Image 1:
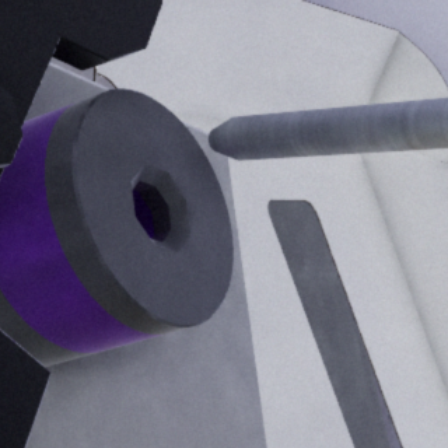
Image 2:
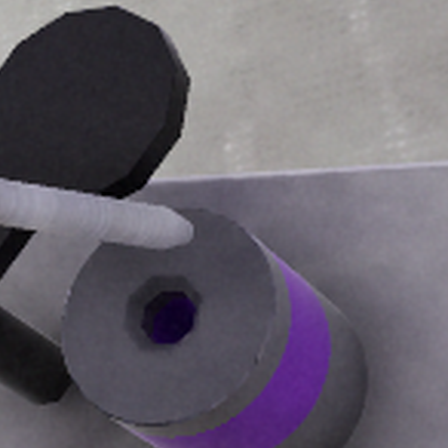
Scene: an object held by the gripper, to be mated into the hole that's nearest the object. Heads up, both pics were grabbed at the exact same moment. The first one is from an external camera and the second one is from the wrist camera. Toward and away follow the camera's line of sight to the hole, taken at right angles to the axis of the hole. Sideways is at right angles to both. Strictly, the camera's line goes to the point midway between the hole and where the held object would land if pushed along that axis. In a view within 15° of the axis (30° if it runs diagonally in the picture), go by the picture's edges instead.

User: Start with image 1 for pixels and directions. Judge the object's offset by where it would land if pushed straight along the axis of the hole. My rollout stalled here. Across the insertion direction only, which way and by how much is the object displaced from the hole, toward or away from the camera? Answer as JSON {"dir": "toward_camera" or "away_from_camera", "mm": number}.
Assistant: {"dir": "away_from_camera", "mm": 8}

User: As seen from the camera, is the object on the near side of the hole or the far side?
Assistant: far

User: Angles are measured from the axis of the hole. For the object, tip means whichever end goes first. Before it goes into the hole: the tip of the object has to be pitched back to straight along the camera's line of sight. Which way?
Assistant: Toward the lens

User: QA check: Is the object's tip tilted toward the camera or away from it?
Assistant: The tip is tilted 19° away from the camera.

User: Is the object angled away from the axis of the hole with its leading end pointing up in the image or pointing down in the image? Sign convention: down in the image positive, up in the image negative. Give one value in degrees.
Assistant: -10

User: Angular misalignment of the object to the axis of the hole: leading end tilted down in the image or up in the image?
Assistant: Up

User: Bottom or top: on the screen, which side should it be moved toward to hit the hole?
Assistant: bottom

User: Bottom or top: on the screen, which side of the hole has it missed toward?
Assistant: top

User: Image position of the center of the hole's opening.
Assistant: (161, 208)

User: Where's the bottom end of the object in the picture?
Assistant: (215, 140)

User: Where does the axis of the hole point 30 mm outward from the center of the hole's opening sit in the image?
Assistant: (389, 135)

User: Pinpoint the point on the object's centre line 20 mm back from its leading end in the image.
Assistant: (339, 131)

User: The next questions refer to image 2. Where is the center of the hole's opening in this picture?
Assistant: (162, 312)

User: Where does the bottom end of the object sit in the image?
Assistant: (185, 232)

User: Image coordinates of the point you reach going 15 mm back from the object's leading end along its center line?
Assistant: (91, 216)

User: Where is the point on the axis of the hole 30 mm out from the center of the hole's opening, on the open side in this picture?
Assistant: (22, 208)

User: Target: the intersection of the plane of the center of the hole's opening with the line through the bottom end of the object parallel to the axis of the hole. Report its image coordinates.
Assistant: (208, 250)

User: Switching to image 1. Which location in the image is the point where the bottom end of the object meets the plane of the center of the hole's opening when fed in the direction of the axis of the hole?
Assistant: (179, 152)
